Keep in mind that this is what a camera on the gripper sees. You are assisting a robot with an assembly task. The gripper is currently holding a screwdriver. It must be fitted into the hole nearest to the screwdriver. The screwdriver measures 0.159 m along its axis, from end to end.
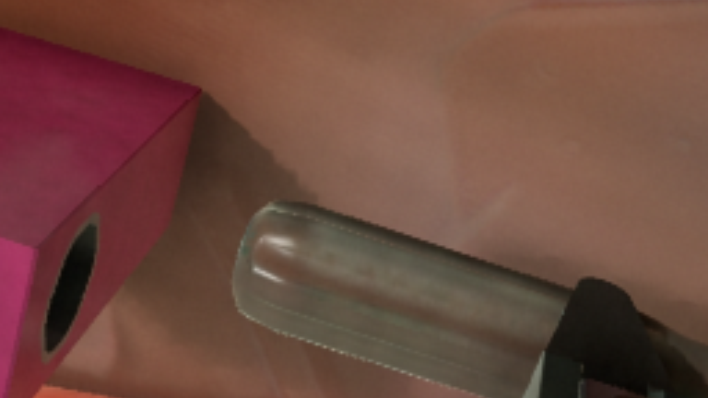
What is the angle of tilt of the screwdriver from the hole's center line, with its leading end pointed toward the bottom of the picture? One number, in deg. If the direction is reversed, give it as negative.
-1
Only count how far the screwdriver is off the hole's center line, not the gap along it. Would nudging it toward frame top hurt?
Yes
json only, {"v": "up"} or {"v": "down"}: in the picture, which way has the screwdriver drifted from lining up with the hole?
{"v": "up"}
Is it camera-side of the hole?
Yes.
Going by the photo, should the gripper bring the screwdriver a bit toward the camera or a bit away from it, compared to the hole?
A bit away from the camera, 5.6 mm.
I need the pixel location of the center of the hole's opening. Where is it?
[71, 287]
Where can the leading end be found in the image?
[242, 250]
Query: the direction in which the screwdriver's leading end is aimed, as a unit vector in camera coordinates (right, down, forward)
[-0.95, -0.29, 0.14]
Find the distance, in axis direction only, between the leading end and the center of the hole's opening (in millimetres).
25.3
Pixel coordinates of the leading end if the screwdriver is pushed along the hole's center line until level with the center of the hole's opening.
[92, 202]
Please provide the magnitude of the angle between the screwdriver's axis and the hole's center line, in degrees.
1
